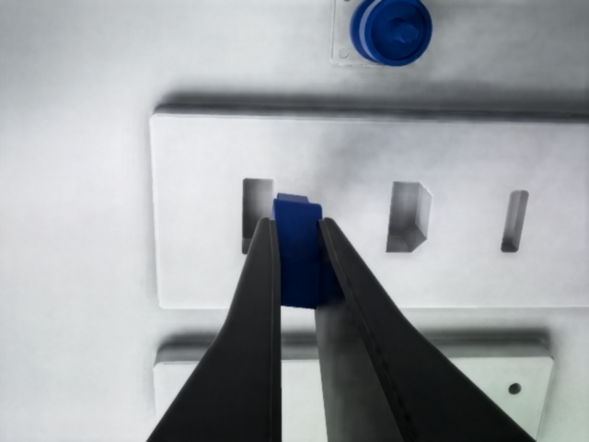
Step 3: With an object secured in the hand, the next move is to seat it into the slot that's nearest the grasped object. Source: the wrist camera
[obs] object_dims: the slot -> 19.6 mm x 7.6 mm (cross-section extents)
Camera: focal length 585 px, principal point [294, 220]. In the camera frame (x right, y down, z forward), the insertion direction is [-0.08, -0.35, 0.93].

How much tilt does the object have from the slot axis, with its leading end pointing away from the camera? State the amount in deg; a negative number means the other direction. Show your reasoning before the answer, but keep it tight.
Leading end at [286, 233]
20 mm back along its center line: [293, 269]
If it were straight, that would be at [293, 273]
The difference has a component of 3.9 px closer to the camera
At about 4.83 px/mm, that's 3.9 / 4.83 = 0.8 mm
Its rear end leans asin(0.8 / 20) = 2° that way, so its leading end points farther from the camera
Final answer: +2
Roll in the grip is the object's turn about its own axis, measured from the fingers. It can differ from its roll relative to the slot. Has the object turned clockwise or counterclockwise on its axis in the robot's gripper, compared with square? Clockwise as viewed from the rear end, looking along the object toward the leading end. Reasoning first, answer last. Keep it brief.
Across its leading end, its midline runs from [271, 232] to [300, 235]
Square in the fingers, that would run from [271, 233] to [300, 233]
So it's rolled about 7° clockwise
Final answer: clockwise
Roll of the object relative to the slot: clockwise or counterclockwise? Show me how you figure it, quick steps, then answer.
Across its leading end, its midline runs from [271, 232] to [300, 235]
Matched to the slot, that would run from [271, 233] to [300, 233]
So it's rolled about 7° clockwise
Final answer: clockwise
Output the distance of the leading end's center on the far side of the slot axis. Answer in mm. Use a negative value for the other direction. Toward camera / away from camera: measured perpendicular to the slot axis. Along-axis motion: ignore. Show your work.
Leading end at [286, 233], slot at [258, 217]
Gap along the axis ≈ 13.8 mm
Pushed straight in, it lands at [282, 212]
Its miss has a component of 1.9 px closer to the camera
Scale that way ≈ 3.89 px/mm
Offset = 1.9 / 3.89 = 0.5 mm
Final answer: -0.5
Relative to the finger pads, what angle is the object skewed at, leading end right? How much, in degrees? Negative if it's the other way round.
0
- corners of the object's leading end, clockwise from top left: [277, 192], [307, 196], [294, 273], [265, 269]
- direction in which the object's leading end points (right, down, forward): [-0.08, -0.31, 0.95]
